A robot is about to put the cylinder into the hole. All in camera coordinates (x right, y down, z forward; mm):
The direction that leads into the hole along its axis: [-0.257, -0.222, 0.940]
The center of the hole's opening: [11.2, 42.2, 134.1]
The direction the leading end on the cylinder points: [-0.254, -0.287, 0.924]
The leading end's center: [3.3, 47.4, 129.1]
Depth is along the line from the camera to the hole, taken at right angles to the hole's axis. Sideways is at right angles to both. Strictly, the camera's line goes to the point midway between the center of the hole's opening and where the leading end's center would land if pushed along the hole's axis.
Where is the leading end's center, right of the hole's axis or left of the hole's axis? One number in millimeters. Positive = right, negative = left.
-10
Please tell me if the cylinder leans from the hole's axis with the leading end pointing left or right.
Right
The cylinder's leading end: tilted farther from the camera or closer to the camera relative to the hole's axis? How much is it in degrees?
Closer, 3 degrees
